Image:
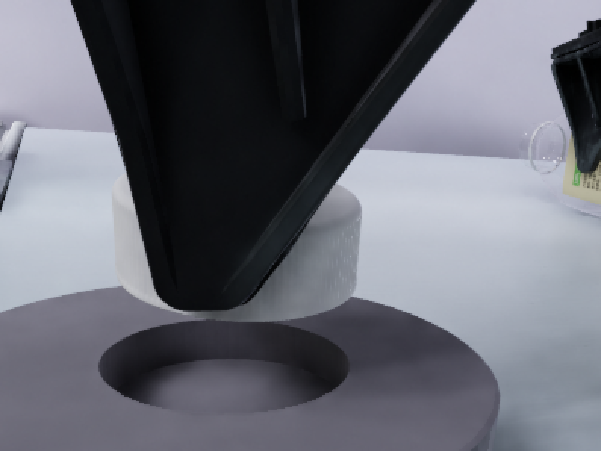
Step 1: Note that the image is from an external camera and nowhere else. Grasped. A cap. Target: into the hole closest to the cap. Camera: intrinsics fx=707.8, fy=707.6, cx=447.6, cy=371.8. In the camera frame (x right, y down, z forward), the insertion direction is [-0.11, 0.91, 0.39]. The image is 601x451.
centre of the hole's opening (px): (230, 359)
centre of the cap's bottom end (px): (241, 272)
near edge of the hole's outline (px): (229, 413)
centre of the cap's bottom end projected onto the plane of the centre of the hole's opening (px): (241, 361)
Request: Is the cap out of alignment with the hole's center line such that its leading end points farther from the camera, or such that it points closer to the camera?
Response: farther
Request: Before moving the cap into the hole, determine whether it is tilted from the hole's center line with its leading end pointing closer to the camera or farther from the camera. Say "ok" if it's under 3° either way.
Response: farther
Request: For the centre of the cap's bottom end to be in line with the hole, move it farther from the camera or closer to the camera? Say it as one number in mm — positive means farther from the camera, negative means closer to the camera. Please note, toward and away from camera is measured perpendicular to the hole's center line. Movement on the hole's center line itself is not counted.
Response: 0.6
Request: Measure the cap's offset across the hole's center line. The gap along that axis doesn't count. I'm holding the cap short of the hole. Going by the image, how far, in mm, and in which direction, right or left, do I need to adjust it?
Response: 2.1 mm, left
